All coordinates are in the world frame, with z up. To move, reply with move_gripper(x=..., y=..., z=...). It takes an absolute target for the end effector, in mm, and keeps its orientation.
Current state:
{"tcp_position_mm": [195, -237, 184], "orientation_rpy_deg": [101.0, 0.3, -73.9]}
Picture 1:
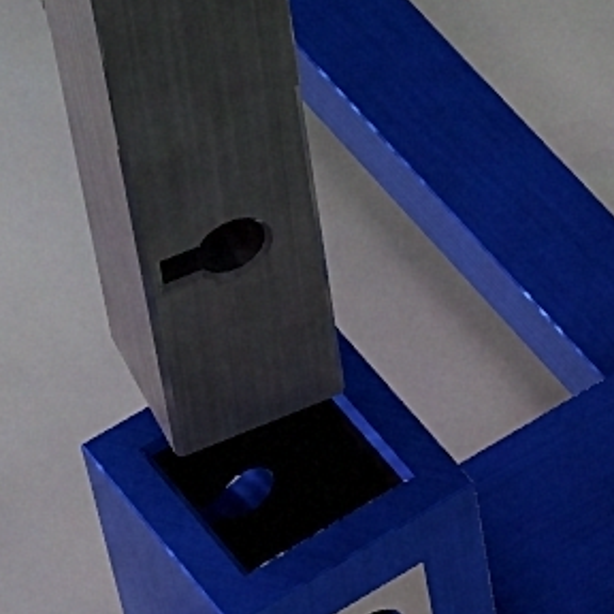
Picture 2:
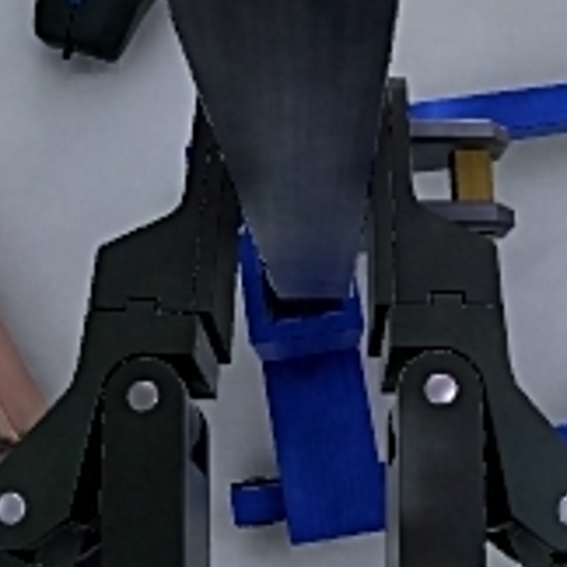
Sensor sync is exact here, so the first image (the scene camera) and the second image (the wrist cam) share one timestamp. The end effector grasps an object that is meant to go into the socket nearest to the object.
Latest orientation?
[101.0, 0.3, -73.9]
